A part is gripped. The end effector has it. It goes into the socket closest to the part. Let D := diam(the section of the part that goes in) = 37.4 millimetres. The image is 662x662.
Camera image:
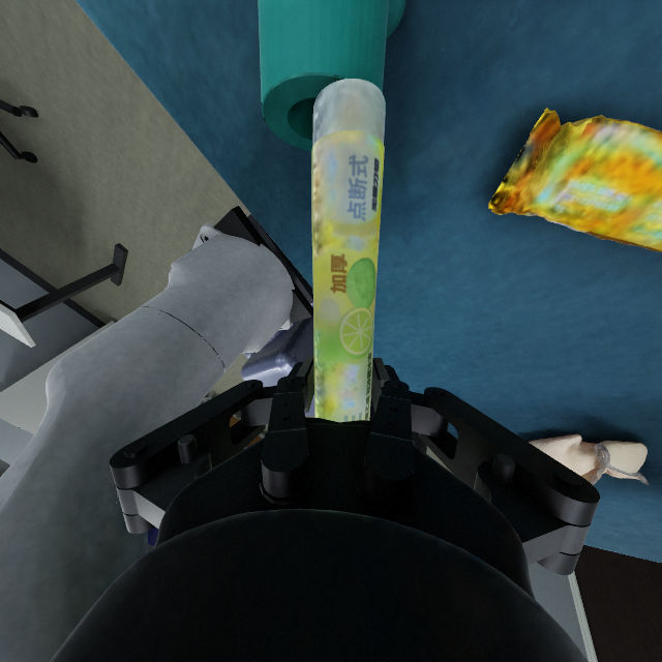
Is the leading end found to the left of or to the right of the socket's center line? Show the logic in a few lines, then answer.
Leading end at (349,105), socket at (321,123)
Gap along the axis ≈ 1.7 mm
Pushed straight in, it lands at (349,101)
Its miss has a component of 26.9 px right
Scale that way ≈ 1.88 px/mm
Offset = 26.9 / 1.88 = 14.3 mm
So: Right
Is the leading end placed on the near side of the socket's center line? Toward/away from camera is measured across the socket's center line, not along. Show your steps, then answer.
Leading end at (349,105), socket at (321,123)
Gap along the axis ≈ 1.7 mm
Pushed straight in, it lands at (349,101)
Its miss has a component of 22.9 px to the near side
Scale that way ≈ 1.29 px/mm
Offset = 22.9 / 1.29 = 17.8 mm
So: Yes
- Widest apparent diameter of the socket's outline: 69 px
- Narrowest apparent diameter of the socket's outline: 44 px
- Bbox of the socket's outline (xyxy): [287, 97, 355, 141]
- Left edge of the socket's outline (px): (287,121)
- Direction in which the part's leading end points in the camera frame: [0.01, -0.97, -0.25]
